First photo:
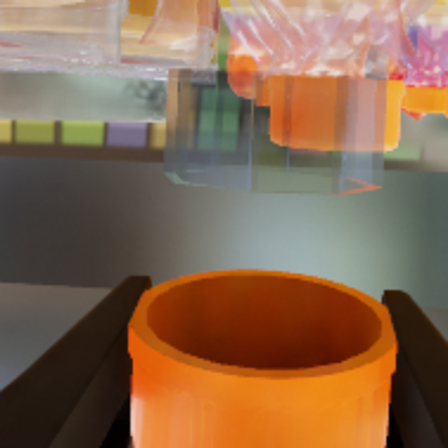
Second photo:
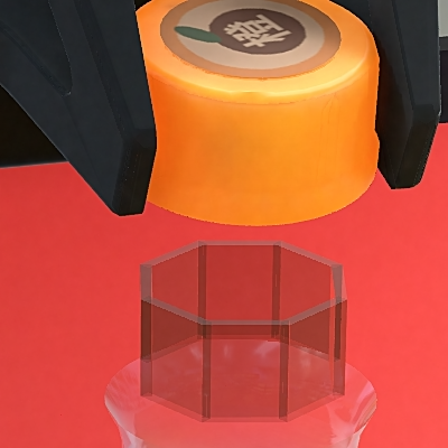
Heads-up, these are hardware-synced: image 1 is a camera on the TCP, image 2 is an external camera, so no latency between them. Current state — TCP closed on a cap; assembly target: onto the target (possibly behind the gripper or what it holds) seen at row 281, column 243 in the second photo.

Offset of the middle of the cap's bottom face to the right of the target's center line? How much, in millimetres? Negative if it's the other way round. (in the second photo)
0
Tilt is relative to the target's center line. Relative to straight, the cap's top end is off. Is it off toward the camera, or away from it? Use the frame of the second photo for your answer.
toward
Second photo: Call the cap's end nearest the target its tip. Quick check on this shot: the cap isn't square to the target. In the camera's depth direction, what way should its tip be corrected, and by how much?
Toward the camera, 7°
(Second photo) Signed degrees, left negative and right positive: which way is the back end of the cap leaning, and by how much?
+2°
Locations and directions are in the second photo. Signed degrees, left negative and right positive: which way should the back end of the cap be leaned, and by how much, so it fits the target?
-2°
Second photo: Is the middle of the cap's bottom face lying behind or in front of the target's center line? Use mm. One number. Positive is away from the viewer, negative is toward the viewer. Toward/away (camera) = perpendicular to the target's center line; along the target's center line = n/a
1
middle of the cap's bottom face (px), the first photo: (263, 315)
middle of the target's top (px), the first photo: (270, 180)
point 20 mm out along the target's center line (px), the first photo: (262, 348)
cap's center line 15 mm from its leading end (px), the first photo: (257, 435)
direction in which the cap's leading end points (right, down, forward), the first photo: [0.05, -0.99, -0.11]
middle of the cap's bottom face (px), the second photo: (243, 156)
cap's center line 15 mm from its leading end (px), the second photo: (250, 44)
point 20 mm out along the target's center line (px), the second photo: (245, 126)
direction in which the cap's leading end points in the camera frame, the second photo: [-0.09, 0.84, 0.54]
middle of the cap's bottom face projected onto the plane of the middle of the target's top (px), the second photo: (241, 279)
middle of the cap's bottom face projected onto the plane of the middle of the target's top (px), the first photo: (270, 180)
